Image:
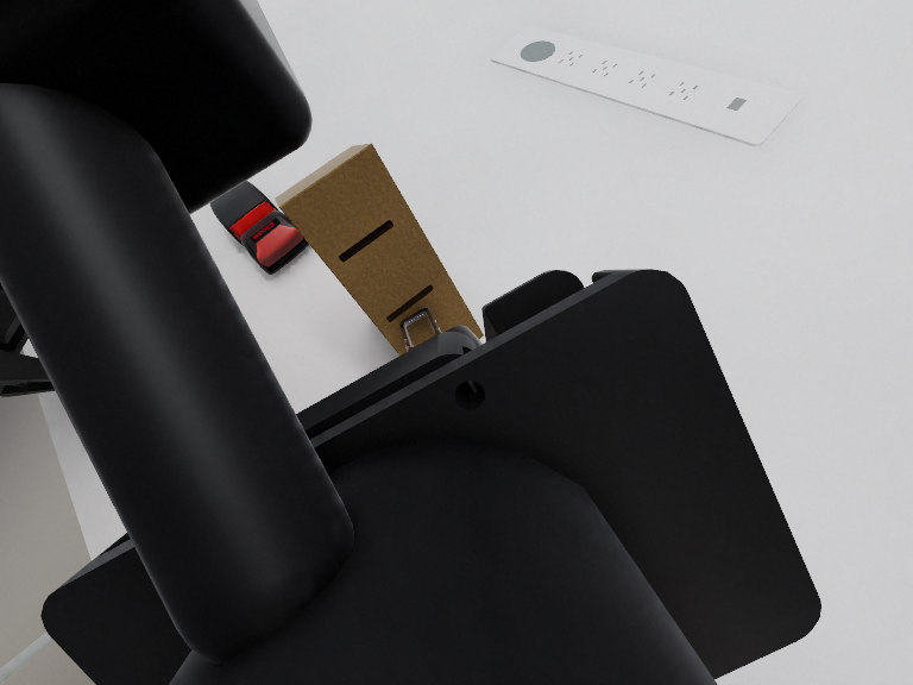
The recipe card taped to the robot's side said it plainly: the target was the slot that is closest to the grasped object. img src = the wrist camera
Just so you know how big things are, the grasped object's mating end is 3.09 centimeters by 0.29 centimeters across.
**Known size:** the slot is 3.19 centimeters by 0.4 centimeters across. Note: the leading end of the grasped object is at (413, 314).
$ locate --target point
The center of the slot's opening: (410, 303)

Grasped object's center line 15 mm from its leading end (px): (419, 329)
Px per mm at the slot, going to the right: 1.7
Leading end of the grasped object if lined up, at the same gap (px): (411, 304)
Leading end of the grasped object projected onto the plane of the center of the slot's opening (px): (412, 314)

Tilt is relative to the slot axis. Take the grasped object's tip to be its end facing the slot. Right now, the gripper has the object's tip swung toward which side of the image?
Right

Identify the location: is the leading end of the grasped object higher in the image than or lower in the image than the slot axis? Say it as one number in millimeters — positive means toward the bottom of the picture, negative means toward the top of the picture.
7

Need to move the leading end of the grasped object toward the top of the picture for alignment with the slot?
Yes

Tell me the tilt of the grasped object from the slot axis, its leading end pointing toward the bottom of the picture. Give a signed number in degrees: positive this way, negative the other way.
-9

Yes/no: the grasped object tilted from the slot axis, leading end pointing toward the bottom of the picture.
No
